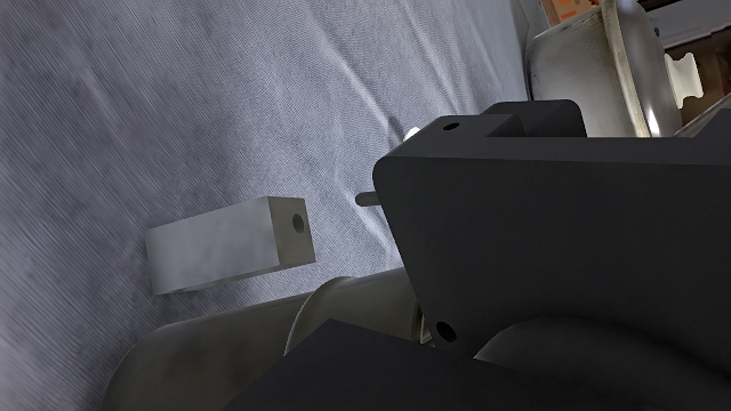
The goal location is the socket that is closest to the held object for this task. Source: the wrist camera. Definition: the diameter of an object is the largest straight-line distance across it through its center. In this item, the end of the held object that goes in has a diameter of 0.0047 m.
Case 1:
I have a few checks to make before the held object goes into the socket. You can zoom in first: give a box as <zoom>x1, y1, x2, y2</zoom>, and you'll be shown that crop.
<zoom>270, 170, 390, 290</zoom>
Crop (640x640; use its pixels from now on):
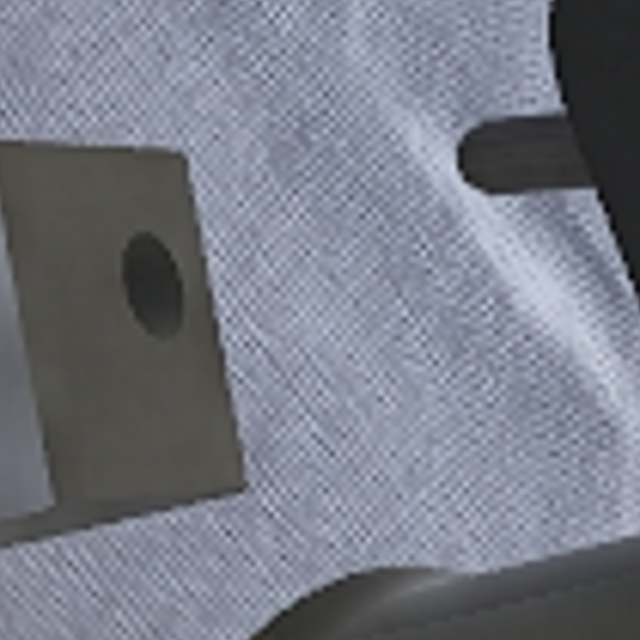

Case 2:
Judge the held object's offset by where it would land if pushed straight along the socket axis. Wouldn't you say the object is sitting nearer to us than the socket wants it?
No

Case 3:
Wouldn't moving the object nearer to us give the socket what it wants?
Yes

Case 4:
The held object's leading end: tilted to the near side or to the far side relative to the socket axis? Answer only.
Far side

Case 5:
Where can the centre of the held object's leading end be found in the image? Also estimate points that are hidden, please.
[471, 159]

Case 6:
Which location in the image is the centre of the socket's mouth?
[154, 286]

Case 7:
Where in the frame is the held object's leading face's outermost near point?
[449, 164]

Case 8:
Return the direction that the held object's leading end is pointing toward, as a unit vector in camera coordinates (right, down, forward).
[-0.82, 0.07, 0.57]

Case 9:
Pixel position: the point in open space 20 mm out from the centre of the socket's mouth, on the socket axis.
[448, 209]

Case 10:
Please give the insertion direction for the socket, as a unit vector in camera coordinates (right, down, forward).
[-0.87, 0.23, 0.44]

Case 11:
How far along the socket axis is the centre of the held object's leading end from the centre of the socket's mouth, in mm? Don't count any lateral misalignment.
20.5 mm

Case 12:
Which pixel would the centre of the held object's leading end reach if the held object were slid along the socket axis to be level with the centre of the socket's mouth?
[172, 239]

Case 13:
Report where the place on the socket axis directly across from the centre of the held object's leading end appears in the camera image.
[455, 207]
